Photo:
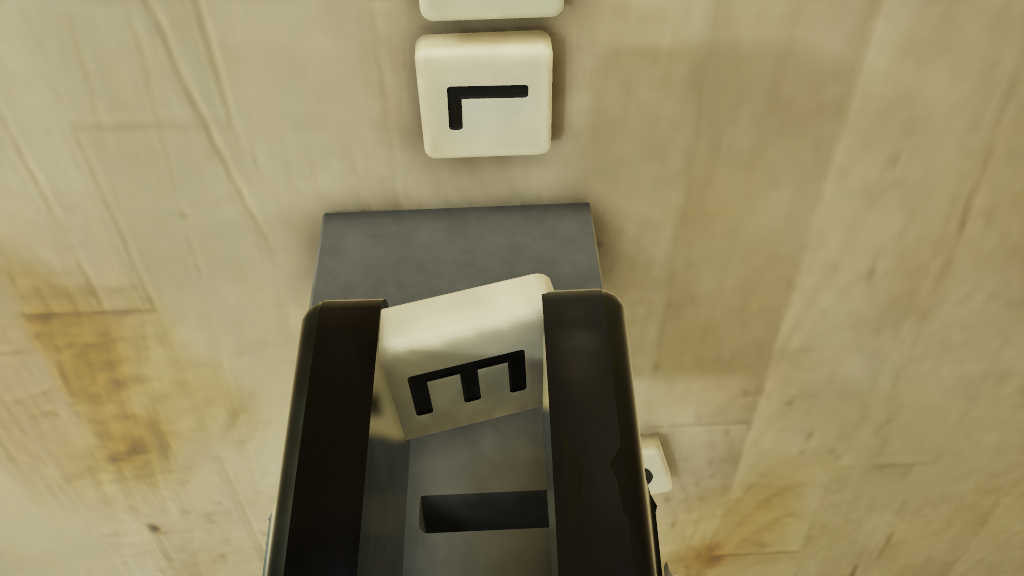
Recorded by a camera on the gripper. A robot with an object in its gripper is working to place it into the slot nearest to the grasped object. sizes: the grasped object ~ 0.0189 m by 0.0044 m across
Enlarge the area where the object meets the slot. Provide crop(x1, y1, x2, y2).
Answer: crop(270, 196, 650, 576)
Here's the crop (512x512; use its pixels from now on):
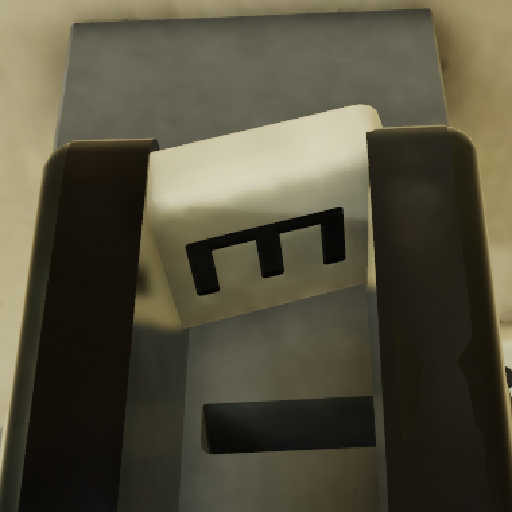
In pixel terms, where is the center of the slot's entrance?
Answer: (309, 424)
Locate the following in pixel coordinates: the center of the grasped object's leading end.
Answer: (266, 286)
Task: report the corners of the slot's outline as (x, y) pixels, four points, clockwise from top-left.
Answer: (201, 403), (414, 394), (419, 444), (200, 455)
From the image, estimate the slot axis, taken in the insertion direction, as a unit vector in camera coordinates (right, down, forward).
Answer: [0.01, 0.69, 0.73]
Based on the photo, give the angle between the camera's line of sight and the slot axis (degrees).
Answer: 30
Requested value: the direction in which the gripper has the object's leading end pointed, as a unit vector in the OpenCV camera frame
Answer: [0.03, 0.56, 0.83]
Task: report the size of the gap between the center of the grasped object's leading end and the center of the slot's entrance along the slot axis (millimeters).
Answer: 21.4
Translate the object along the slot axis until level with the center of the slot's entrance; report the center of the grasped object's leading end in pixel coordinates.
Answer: (278, 424)
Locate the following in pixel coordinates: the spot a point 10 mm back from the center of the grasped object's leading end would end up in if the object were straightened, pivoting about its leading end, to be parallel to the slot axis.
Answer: (260, 204)
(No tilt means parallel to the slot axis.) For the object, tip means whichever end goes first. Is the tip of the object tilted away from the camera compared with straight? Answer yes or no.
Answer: yes
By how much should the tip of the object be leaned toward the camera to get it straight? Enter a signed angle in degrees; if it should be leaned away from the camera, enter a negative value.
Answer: 9°
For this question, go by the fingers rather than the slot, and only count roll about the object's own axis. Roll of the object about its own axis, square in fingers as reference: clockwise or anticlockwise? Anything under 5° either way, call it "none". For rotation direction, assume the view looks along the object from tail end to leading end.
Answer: Anticlockwise
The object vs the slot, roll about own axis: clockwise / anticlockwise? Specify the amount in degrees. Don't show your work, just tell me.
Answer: 12° anticlockwise
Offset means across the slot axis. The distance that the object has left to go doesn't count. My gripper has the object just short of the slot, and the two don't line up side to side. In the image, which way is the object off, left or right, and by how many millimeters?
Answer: Left, 2.8 mm
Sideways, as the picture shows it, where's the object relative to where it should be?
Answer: Too far left
